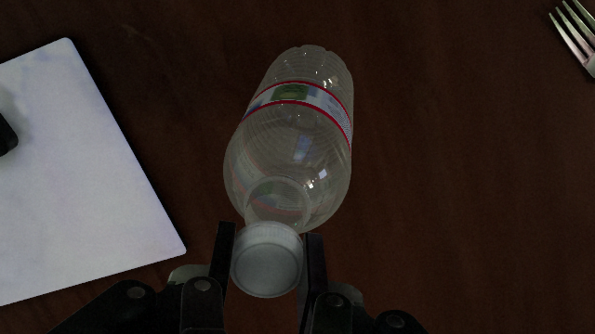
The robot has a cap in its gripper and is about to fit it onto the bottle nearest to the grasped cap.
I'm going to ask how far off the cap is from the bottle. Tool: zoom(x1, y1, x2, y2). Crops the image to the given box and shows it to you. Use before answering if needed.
zoom(190, 170, 330, 310)
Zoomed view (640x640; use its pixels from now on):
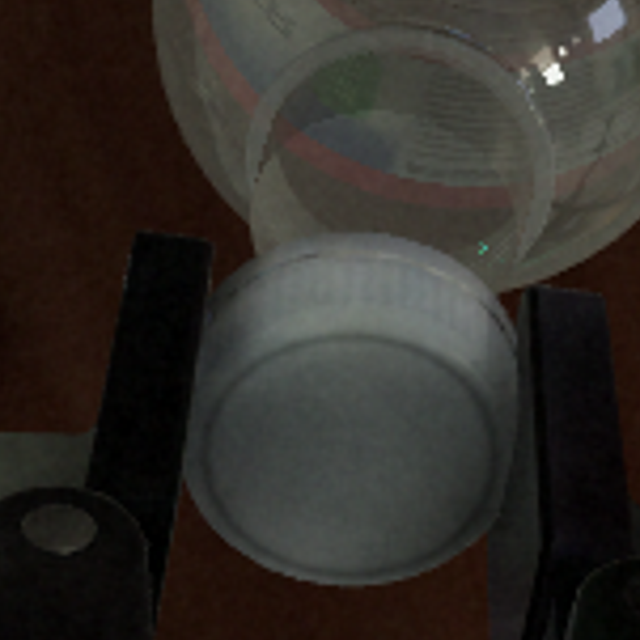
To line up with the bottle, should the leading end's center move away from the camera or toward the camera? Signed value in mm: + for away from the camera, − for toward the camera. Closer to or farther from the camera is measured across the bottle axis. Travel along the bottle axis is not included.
-4.1
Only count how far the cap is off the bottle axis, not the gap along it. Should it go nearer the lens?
Yes
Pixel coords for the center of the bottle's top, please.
(383, 230)
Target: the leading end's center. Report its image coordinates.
(353, 374)
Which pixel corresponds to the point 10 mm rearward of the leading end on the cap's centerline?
(350, 445)
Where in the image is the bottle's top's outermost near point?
(413, 114)
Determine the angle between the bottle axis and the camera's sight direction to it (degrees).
32.2 deg
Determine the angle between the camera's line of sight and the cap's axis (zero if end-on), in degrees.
34.8 deg
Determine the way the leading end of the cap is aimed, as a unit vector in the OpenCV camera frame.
[-0.03, -0.43, 0.90]
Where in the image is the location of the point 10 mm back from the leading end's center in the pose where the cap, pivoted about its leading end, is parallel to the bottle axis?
(335, 444)
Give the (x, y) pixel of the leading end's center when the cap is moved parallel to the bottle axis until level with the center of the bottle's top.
(381, 268)
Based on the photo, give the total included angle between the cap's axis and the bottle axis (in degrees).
7.3 deg
